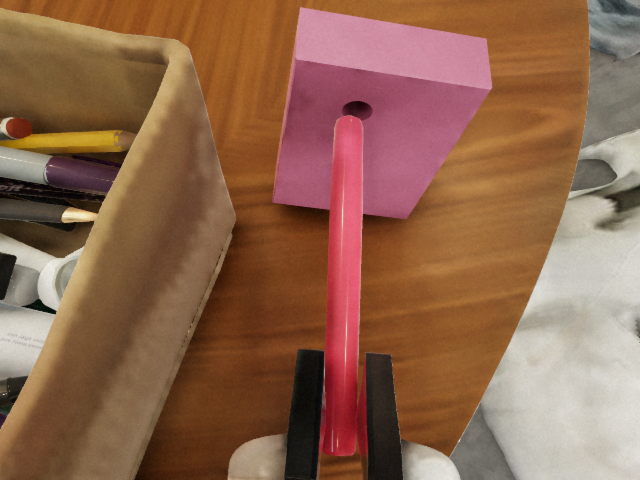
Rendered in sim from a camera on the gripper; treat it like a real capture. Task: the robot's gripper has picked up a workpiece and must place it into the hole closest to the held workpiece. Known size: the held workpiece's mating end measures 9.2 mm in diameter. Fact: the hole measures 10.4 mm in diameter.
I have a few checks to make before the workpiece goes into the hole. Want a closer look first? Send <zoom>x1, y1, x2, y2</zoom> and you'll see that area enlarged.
<zoom>290, 20, 490, 220</zoom>
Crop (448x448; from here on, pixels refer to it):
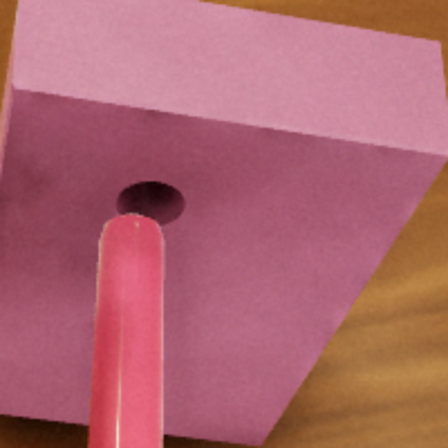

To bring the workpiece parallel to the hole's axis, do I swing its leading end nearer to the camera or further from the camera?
further

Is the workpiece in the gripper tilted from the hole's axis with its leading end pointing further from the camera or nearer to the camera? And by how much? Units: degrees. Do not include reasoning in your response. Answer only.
nearer, 11 degrees

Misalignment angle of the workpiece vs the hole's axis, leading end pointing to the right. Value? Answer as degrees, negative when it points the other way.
0

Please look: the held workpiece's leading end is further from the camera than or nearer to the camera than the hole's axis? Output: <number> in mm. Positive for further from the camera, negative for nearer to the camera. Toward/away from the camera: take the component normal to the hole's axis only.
-8.8

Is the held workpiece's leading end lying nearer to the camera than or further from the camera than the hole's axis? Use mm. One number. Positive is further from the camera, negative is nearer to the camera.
-8.8

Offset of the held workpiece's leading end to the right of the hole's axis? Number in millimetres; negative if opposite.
-2.5
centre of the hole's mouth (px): (150, 204)
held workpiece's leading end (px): (132, 221)
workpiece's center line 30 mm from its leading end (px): (125, 426)
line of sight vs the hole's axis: 50 degrees
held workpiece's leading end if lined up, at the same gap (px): (149, 261)
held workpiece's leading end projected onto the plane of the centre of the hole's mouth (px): (134, 163)
